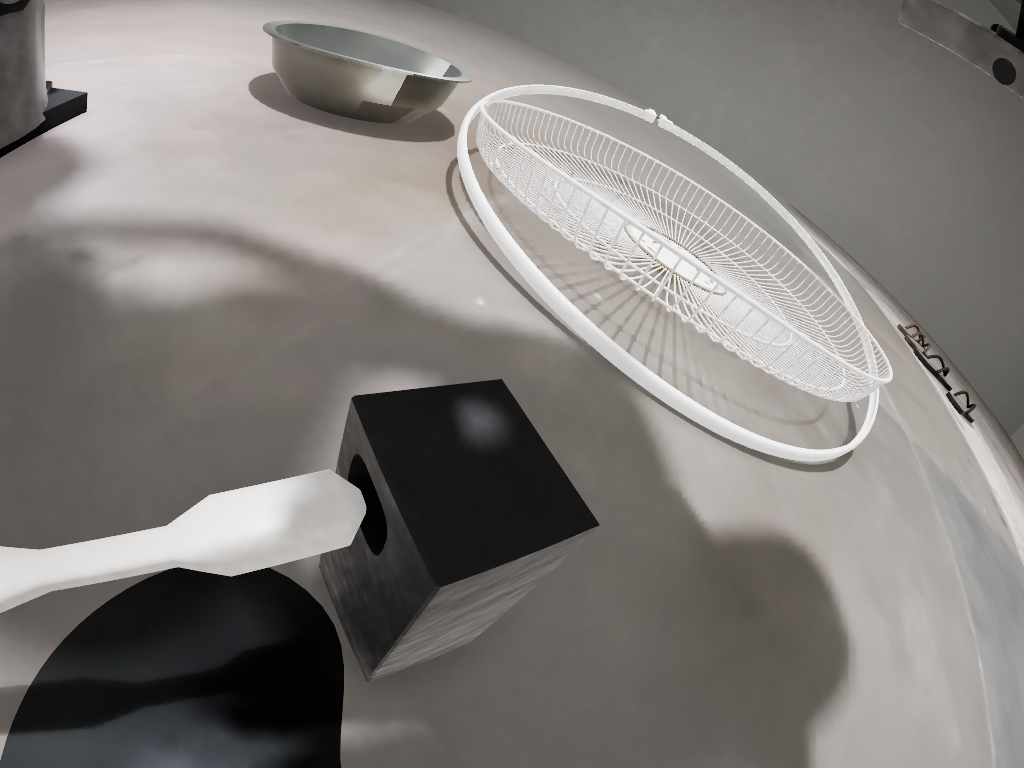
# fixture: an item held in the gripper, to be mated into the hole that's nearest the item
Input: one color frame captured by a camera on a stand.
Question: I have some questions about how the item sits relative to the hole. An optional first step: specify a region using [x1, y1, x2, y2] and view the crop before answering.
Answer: [90, 280, 460, 650]
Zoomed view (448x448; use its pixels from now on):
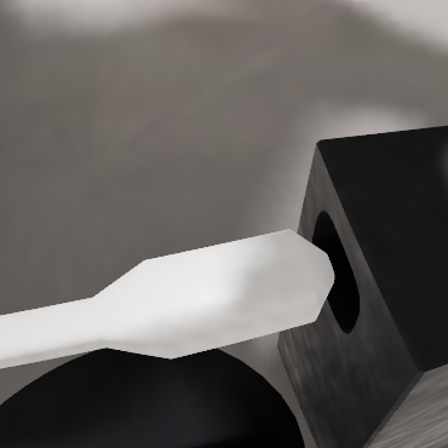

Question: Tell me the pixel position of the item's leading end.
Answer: (328, 268)

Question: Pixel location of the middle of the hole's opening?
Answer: (333, 273)

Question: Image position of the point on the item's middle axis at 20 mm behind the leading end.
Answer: (186, 303)

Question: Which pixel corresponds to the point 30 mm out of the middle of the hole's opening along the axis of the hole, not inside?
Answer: (130, 312)

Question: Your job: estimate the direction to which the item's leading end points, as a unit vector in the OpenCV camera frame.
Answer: [0.81, -0.15, 0.57]

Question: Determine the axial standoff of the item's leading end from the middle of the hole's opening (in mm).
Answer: 2.3

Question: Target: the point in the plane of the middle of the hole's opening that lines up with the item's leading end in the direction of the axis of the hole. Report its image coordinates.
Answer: (344, 265)

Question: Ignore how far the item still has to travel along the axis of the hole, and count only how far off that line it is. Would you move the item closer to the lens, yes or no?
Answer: No

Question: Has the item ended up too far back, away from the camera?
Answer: No

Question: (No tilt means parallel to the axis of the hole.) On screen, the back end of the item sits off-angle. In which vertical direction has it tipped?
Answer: Down

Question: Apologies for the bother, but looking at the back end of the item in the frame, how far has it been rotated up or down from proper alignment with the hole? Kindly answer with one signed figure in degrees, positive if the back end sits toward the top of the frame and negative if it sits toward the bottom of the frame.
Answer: -2°

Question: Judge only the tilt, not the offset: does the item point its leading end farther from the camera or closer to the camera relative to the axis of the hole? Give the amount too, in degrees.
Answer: 4 deg closer

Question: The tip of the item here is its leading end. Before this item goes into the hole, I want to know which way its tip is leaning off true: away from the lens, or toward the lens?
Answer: Toward the lens
